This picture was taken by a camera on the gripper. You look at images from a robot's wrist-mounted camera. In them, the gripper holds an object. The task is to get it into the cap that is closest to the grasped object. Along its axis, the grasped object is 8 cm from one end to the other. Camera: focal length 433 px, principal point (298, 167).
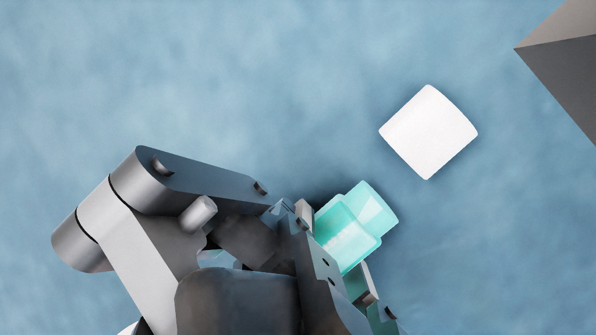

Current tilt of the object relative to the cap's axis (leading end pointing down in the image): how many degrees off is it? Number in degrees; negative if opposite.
1
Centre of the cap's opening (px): (401, 155)
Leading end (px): (380, 200)
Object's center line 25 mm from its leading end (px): (332, 241)
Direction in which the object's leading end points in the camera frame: [0.72, -0.66, -0.21]
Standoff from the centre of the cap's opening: 17.5 mm
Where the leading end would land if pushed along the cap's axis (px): (415, 169)
